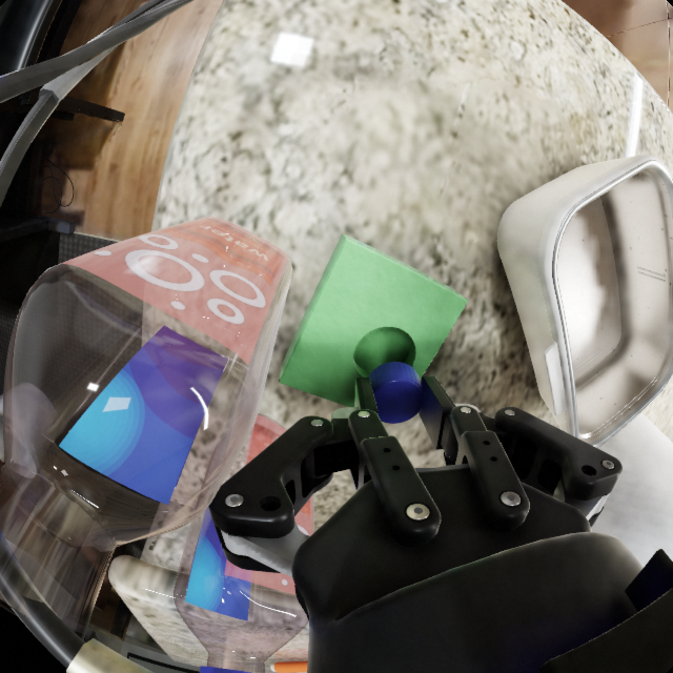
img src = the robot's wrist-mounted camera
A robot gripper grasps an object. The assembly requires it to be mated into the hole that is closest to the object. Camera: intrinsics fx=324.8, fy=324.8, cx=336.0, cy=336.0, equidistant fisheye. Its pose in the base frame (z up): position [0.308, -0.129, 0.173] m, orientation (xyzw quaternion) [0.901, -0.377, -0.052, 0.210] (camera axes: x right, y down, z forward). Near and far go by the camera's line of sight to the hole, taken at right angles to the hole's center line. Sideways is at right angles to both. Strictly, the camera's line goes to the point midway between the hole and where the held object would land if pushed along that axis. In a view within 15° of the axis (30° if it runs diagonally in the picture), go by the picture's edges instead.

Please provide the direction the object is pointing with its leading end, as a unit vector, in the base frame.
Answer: [0.06, -0.04, -1.00]
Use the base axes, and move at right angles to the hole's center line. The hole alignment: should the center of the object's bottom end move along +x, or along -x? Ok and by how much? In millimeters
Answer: +x, 9 mm
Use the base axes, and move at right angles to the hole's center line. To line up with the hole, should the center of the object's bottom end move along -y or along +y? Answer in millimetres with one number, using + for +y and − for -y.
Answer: 16
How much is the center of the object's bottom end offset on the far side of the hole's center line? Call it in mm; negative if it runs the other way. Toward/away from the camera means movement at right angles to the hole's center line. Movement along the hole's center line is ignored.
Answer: 18
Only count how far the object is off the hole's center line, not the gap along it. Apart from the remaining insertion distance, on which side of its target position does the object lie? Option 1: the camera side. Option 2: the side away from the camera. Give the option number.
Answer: 2
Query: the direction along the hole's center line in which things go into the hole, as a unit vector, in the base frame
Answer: [0.00, 0.00, -1.00]
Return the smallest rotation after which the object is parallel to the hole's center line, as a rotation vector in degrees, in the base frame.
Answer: [2, 3, 0]
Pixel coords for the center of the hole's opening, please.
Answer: (385, 356)
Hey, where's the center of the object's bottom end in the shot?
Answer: (392, 385)
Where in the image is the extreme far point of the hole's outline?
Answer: (394, 380)
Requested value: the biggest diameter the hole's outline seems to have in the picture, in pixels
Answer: 64 px
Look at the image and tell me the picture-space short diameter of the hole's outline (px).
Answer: 55 px
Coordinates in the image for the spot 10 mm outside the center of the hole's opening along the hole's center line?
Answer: (389, 365)
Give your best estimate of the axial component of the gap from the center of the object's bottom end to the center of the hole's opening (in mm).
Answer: 3 mm
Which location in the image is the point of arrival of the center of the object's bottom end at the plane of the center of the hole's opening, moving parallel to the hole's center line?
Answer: (391, 382)
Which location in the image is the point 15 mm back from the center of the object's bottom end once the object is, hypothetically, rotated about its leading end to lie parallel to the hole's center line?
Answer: (398, 401)
